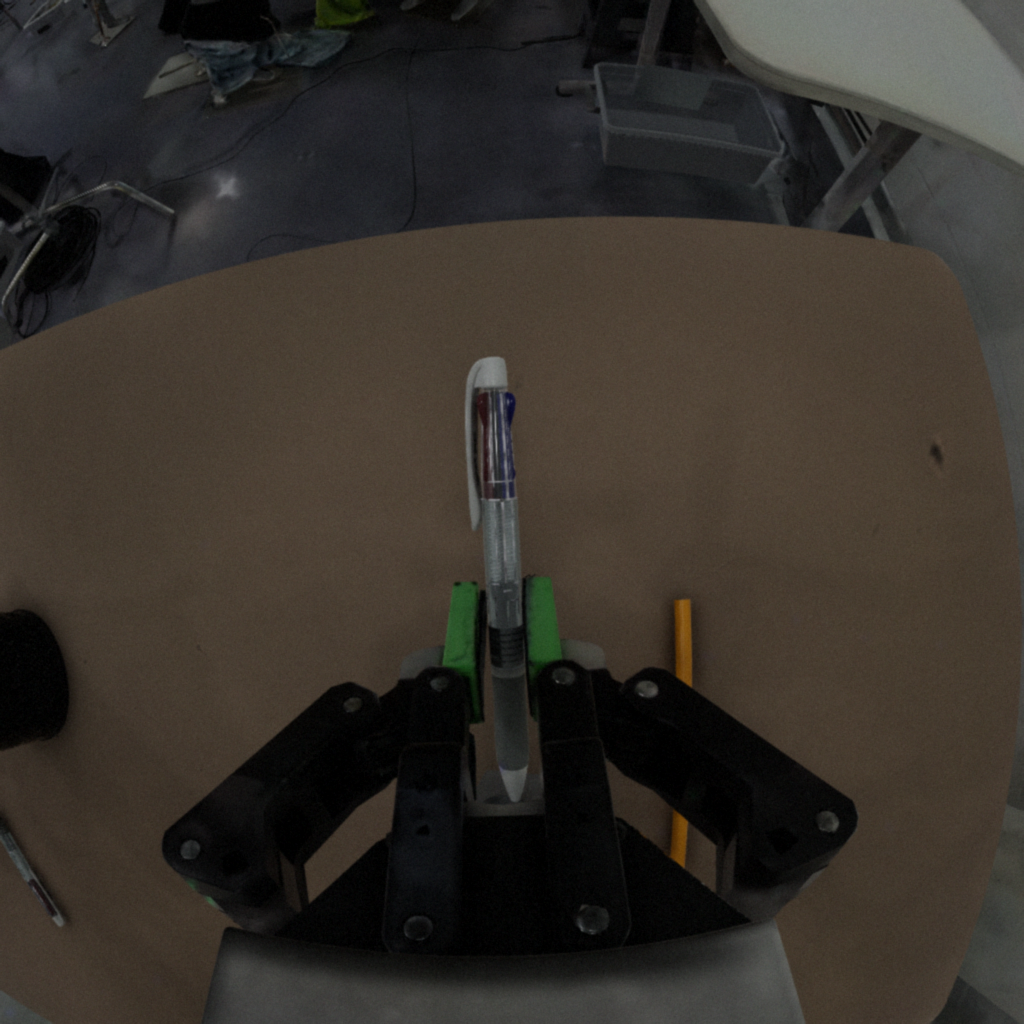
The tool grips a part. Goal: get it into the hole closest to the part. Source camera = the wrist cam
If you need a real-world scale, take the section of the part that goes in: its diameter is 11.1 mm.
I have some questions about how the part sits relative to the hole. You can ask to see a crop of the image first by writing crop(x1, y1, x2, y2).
crop(430, 690, 590, 850)
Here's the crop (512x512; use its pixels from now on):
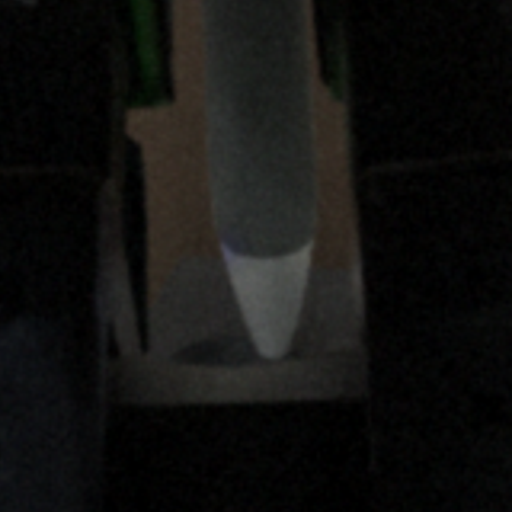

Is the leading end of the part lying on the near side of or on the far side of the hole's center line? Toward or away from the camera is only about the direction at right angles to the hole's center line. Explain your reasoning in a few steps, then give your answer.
Leading end at [273, 350], hole at [231, 378]
Gap along the axis ≈ 0.4 mm
Pushed straight in, it lands at [273, 352]
Its miss has a component of 22.8 px to the far side
Scale that way ≈ 5.43 px/mm
Offset = 22.8 / 5.43 = 4.2 mm
So: Far side

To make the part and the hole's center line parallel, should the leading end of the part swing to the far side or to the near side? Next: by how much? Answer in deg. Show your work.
If it were straight, the part would be seen about 53° from end-on
It's seen about 52° from end-on
Its rear end leans 53 - 52 = 1° to the near side, so its leading end points to the far side
So: Near side, 1°
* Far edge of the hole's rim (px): [228, 335]
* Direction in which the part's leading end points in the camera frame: [0.05, 0.99, 0.12]
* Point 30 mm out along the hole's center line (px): [212, 143]
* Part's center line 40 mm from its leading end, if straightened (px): [252, 29]
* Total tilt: 1°
